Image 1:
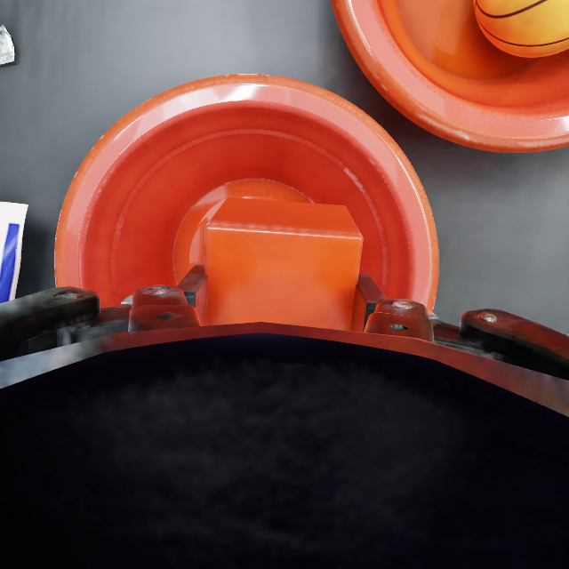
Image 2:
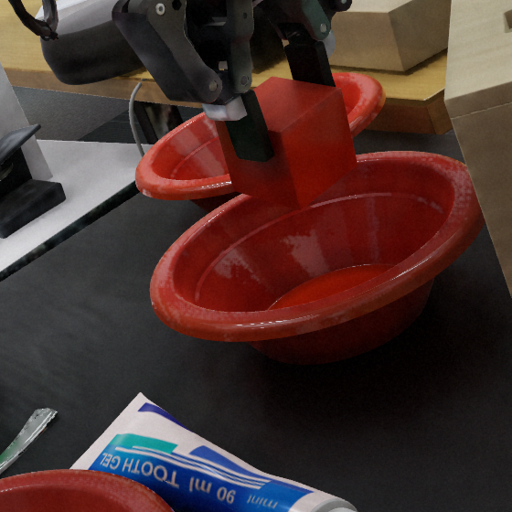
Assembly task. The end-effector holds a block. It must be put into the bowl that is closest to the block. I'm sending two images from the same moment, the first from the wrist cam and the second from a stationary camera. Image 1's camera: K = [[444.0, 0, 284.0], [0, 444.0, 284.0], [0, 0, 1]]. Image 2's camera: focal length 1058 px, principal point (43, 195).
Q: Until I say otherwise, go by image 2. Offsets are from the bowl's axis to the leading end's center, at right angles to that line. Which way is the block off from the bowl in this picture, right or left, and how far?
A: Right, 4 mm
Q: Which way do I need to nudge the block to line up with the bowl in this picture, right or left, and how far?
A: Left, 4 mm
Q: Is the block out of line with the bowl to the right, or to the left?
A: right
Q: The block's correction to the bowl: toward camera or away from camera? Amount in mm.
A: Toward camera, 19 mm.
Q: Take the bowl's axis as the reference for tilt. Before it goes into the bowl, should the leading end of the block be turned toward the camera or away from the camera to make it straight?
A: toward
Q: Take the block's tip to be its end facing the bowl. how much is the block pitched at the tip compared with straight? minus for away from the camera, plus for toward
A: -9°
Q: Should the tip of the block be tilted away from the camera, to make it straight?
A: No
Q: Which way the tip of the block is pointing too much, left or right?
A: It points too much to the left.
